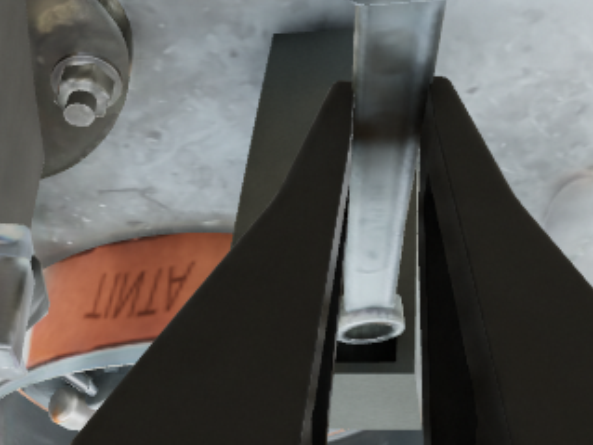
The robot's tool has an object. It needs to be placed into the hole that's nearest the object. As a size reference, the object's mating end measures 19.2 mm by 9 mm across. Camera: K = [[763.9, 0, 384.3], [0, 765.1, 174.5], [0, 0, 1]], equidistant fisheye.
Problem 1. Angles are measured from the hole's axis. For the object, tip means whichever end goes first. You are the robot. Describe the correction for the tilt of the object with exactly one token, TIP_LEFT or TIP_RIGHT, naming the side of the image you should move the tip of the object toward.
TIP_RIGHT

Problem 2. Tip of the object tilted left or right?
Left

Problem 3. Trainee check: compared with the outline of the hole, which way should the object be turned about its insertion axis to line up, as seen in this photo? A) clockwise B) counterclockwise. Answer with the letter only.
A

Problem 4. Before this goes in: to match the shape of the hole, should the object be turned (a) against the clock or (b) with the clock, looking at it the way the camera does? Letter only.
b

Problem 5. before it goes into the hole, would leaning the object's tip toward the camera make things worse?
no

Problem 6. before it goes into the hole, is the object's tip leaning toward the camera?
no

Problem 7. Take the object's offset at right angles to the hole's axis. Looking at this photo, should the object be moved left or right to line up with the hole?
It should be moved left.

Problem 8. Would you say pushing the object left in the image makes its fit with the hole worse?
No

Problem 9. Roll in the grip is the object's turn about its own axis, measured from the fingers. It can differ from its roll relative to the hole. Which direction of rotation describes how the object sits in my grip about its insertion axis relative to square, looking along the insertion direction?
Counterclockwise

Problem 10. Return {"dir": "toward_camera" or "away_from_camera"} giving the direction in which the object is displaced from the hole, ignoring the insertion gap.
{"dir": "away_from_camera"}

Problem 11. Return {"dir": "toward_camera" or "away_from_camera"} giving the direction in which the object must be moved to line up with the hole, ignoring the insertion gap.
{"dir": "toward_camera"}
